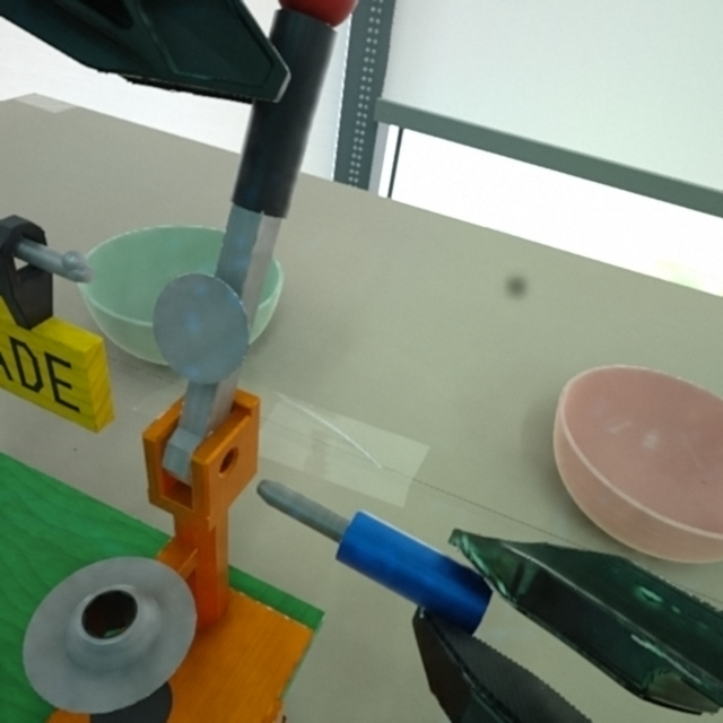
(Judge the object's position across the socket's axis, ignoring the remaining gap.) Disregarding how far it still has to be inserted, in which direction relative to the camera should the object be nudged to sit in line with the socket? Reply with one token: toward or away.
toward
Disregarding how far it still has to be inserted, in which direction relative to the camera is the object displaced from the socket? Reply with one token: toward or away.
away
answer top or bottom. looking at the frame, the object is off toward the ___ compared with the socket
bottom
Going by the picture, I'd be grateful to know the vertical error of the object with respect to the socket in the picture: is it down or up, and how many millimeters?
Down, 2.0 mm
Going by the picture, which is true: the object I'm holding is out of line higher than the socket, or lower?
lower
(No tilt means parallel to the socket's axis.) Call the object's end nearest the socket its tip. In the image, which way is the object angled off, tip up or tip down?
Tip up
